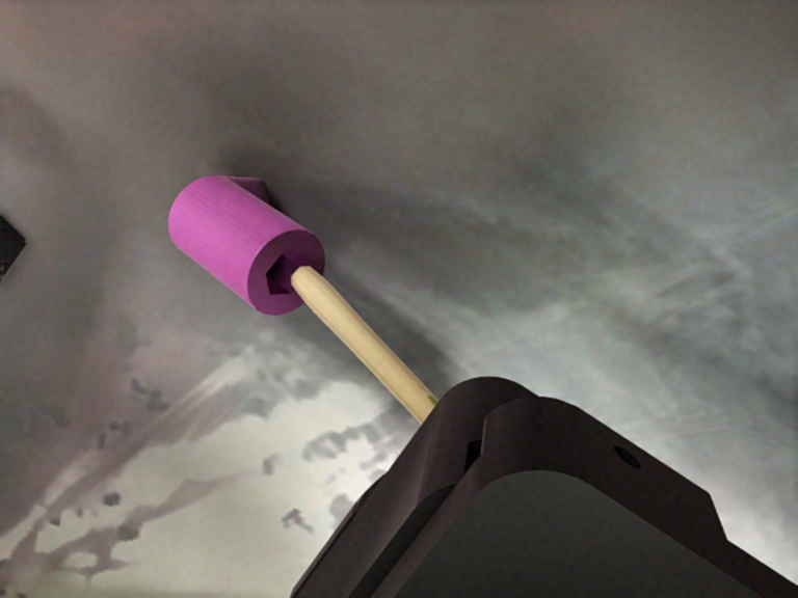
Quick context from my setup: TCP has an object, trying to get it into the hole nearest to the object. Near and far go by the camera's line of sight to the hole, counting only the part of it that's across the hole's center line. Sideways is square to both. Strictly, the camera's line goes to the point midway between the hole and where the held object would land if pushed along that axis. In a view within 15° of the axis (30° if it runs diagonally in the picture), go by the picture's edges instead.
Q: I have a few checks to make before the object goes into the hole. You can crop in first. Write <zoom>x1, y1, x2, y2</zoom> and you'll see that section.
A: <zoom>260, 200, 420, 360</zoom>
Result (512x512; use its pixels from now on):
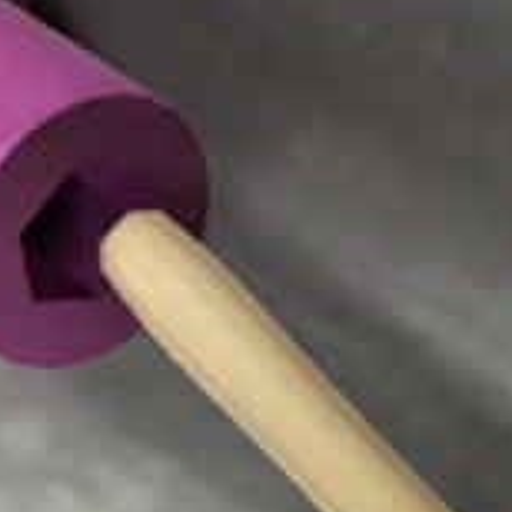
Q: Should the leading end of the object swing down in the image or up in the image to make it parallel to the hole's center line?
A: down
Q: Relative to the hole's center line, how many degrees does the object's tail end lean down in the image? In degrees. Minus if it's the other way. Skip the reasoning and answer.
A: 9
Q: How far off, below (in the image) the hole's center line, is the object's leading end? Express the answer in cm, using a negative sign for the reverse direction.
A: -0.2
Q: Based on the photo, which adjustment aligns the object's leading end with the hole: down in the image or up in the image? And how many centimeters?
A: down, 0.2 cm
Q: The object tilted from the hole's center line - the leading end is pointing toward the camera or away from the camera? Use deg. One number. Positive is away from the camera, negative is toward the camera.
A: -10
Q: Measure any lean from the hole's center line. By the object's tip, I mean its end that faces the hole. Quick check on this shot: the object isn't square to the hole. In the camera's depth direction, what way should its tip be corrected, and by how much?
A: Away from the camera, 10°
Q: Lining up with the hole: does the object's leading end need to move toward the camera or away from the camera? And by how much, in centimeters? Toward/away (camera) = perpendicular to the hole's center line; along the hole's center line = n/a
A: toward, 0.1 cm
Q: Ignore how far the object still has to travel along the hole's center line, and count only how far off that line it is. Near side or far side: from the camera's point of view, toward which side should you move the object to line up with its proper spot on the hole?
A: Near side
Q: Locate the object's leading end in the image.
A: (121, 229)
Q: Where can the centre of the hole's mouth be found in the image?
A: (88, 233)
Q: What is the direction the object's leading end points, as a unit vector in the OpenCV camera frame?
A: [-0.62, -0.61, 0.50]
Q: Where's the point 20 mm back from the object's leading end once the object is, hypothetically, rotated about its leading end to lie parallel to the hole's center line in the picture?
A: (290, 348)
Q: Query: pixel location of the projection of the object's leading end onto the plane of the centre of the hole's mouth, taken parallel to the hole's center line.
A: (109, 221)
